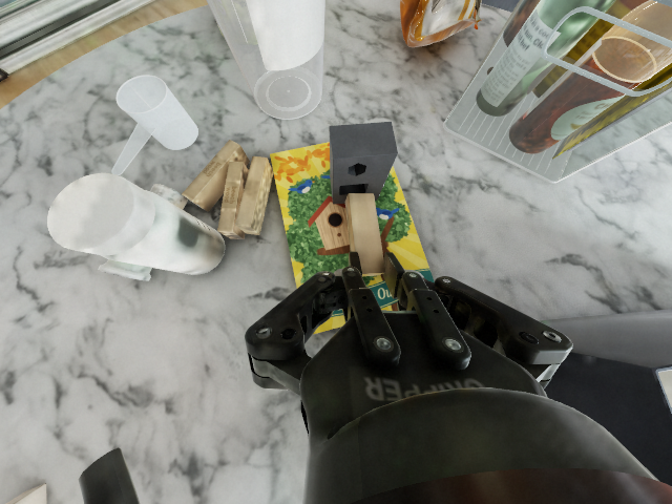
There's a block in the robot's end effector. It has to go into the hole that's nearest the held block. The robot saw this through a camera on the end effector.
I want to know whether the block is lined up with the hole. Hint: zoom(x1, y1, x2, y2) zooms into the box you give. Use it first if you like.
zoom(310, 160, 440, 290)
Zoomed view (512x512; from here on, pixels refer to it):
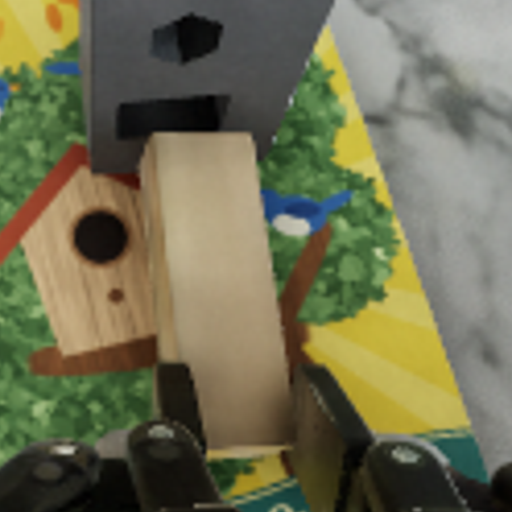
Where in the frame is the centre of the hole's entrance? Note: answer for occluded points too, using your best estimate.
x=171, y=117
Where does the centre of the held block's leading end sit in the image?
x=193, y=148
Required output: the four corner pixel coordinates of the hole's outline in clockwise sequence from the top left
x=117, y=102, x=231, y=93, x=220, y=130, x=115, y=139
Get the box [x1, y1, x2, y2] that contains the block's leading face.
[137, 130, 252, 164]
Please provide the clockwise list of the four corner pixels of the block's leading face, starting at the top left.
x=151, y=130, x=252, y=132, x=231, y=164, x=137, y=163
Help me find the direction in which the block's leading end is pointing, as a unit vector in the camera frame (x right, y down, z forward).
[-0.09, -0.96, 0.26]
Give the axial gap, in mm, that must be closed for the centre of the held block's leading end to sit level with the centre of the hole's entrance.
4.3 mm
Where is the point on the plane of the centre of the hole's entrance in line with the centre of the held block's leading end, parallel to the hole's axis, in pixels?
x=191, y=132
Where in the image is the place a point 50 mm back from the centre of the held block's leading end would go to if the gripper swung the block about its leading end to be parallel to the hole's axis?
x=222, y=346
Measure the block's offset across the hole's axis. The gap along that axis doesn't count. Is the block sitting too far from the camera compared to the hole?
Yes
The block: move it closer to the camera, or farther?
Closer
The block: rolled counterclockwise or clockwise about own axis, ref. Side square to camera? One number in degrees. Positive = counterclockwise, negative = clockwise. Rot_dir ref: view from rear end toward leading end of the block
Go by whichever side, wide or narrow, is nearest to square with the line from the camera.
-20
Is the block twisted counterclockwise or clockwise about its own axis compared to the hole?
Clockwise
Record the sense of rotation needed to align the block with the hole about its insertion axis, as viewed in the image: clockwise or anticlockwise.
anticlockwise
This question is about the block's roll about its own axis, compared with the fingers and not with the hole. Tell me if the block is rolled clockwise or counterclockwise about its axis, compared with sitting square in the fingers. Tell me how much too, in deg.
Clockwise, 9 deg
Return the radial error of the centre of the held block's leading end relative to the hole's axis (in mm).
9.4 mm
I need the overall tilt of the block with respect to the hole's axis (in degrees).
1 deg
